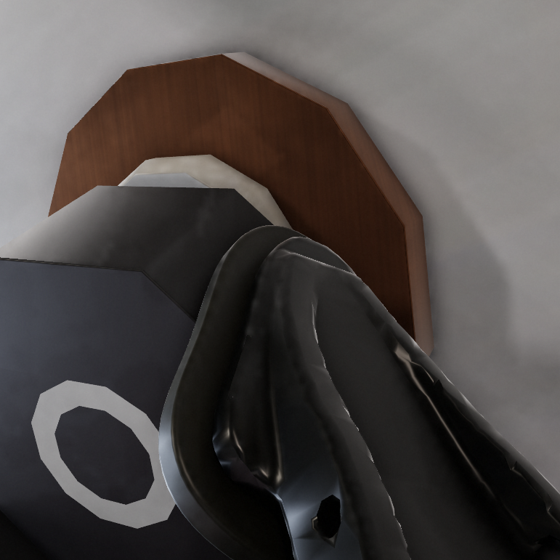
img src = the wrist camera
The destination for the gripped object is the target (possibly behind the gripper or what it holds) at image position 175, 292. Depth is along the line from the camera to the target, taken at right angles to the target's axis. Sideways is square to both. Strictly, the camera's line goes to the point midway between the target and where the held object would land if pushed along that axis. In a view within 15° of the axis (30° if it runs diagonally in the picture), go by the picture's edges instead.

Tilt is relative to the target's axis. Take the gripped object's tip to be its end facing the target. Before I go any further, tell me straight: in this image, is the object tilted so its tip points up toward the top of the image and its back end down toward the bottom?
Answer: Yes
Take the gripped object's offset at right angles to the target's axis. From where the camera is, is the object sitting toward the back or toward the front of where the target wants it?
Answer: front
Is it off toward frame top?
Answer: No
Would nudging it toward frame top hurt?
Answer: No
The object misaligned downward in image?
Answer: Yes
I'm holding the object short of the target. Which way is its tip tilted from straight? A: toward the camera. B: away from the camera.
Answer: B
